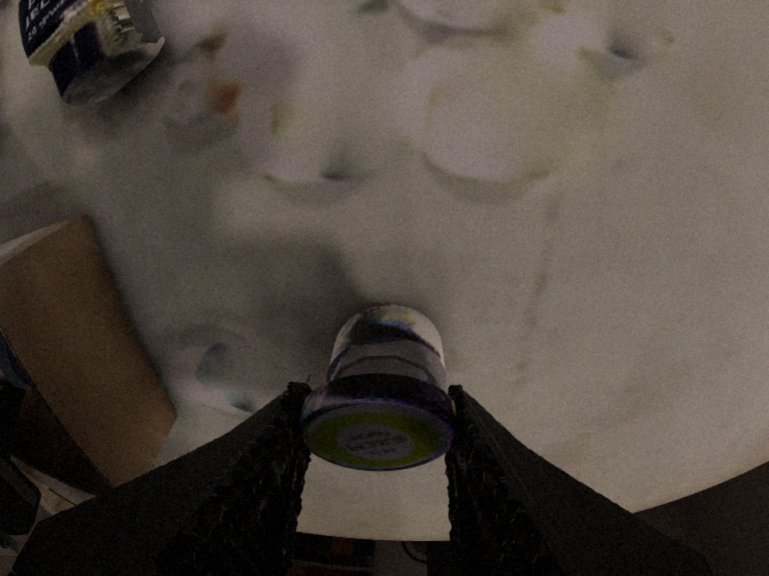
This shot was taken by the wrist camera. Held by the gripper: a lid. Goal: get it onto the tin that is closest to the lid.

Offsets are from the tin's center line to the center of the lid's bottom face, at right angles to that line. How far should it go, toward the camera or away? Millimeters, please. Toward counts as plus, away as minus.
-9 mm
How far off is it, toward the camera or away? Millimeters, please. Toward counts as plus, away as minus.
+9 mm
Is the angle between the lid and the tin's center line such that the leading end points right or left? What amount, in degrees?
Left, 1 degree
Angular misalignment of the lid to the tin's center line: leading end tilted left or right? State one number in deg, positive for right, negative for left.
-1
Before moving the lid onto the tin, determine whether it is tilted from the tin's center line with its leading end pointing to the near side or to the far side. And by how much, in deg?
Near side, 9 degrees
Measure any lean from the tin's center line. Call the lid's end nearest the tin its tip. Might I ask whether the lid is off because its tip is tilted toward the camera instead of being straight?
Yes
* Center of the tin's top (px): [384, 397]
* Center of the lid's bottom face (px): [377, 420]
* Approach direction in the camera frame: [0.04, -0.49, 0.87]
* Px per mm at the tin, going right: 3.2
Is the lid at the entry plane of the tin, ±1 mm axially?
No
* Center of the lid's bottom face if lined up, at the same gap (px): [382, 440]
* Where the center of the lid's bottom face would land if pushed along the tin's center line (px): [380, 376]
